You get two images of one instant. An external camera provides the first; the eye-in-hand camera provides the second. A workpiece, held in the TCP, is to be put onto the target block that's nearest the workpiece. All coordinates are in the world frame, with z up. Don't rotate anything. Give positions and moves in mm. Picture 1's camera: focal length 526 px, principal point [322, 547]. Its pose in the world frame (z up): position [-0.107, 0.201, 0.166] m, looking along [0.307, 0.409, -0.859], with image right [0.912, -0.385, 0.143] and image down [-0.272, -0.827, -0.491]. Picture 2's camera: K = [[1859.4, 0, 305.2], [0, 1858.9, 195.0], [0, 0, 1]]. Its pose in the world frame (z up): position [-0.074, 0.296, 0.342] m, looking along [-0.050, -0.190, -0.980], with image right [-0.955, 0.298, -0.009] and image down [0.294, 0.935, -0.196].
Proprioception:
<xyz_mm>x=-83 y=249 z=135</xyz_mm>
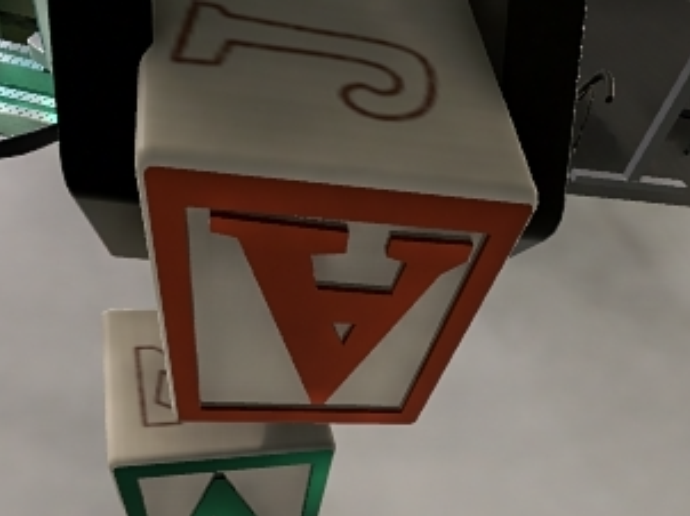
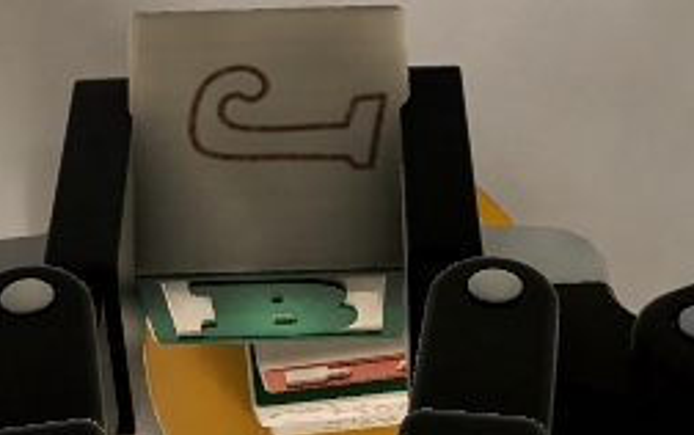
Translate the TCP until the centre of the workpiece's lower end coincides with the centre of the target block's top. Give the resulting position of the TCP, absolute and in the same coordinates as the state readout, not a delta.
x=-93 y=252 z=127
